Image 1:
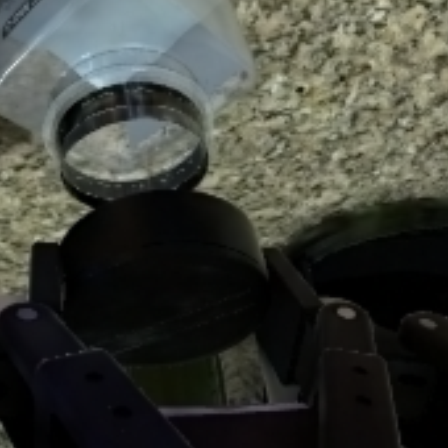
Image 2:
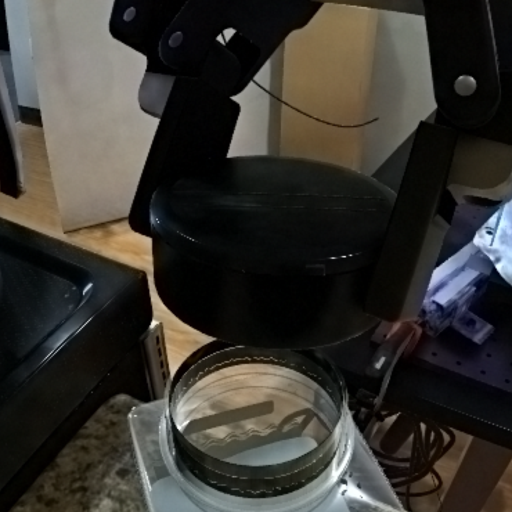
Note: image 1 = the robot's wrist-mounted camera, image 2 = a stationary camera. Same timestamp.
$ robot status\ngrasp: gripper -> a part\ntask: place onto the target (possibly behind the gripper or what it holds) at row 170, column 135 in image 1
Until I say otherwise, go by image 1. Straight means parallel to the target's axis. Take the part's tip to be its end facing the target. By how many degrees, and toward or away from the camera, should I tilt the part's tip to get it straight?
7 degrees, toward the camera.
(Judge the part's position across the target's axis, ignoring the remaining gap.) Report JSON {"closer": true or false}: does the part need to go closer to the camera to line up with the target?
{"closer": false}
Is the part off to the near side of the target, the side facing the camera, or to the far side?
near
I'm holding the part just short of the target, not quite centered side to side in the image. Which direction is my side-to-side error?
Rightward.
